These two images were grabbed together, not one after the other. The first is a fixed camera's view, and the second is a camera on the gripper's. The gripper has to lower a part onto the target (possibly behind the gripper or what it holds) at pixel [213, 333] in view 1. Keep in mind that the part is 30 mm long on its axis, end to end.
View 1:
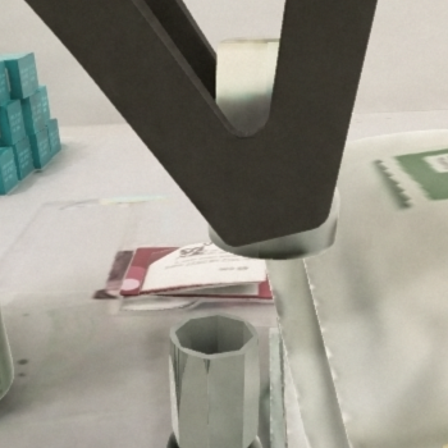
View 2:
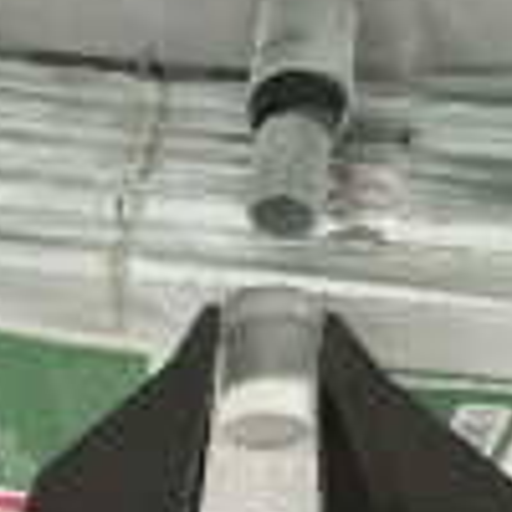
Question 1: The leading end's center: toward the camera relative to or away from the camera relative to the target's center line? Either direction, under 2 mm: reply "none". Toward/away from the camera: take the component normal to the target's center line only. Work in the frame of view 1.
none
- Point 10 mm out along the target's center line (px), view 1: x=212, y=284

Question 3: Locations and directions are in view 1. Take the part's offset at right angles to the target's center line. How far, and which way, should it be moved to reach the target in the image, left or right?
9.6 mm left
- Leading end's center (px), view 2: x=273, y=310

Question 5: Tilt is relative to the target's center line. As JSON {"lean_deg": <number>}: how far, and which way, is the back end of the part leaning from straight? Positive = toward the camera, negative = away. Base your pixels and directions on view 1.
{"lean_deg": -2}

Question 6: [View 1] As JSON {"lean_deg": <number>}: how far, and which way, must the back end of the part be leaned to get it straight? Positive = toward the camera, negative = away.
{"lean_deg": 2}
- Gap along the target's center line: 18.6 mm
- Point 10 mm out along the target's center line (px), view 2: x=279, y=251
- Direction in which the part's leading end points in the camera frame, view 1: [0.06, 0.87, 0.49]
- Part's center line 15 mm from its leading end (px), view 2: x=269, y=369
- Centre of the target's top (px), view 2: x=283, y=215
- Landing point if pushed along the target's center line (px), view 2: x=280, y=243
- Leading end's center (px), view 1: x=270, y=238
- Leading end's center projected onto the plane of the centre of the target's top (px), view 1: x=265, y=335

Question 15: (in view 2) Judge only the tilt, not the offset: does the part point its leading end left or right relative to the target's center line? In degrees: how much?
2 deg left

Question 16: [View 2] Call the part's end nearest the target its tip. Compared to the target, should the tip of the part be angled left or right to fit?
Right.
